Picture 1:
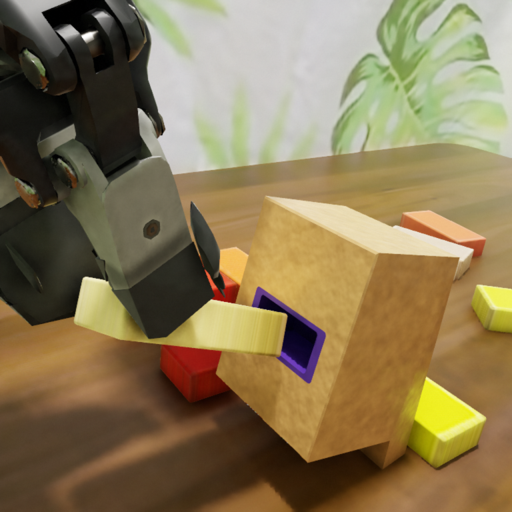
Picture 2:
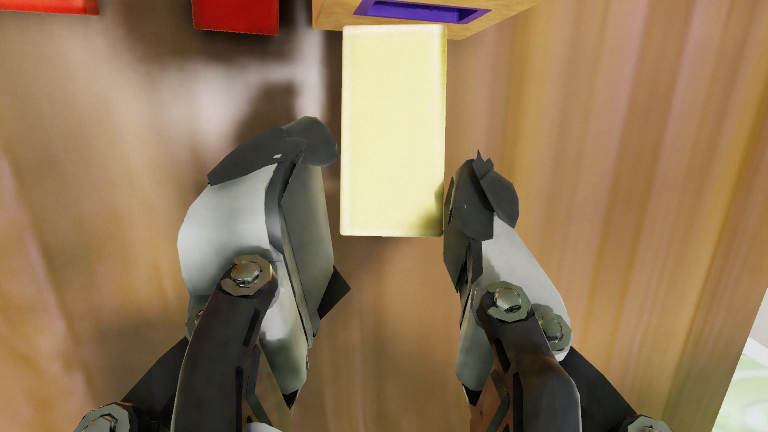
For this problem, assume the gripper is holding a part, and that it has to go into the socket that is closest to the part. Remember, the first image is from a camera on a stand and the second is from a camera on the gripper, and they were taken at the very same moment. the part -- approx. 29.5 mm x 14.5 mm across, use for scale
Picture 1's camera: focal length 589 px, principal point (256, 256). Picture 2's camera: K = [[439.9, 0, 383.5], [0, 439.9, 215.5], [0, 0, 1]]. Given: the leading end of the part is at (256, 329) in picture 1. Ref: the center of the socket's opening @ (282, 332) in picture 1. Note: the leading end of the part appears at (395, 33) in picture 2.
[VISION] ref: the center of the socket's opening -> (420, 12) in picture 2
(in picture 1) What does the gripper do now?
Tilt the part's back end 9° down in the image and 3° away from the camera, pivoting on its leading end. Roll it 19° clockwise, as seen from its back end. Move the part 1.7 mm down in the image and 6.9 mm toward the camera. Then guide it straight in.

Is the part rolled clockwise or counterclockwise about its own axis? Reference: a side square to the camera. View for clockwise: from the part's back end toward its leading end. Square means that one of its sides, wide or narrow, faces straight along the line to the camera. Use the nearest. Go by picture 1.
clockwise

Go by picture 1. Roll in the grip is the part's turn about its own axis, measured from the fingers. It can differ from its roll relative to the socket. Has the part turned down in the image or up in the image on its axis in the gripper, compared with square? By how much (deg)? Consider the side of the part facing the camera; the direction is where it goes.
up, 3°

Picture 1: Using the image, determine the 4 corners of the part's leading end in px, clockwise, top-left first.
(233, 303), (289, 314), (281, 358), (226, 342)

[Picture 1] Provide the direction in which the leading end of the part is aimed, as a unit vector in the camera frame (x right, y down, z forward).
[0.74, 0.19, 0.65]

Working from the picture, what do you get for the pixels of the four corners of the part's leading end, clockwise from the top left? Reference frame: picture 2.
(342, 24), (447, 22), (444, 41), (350, 42)

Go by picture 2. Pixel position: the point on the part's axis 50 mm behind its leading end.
(392, 202)

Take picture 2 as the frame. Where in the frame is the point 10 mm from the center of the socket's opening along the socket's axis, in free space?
(419, 48)

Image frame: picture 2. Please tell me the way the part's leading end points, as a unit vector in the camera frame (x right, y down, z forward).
[0.02, -1.00, -0.03]

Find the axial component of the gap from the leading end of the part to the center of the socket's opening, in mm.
5.9 mm

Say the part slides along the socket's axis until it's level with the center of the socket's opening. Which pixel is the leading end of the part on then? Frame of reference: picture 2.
(396, 12)

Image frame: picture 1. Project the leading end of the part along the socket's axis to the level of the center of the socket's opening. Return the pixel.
(268, 328)

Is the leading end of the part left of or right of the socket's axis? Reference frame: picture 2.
left

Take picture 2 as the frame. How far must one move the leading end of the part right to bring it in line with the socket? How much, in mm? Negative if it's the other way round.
7.1
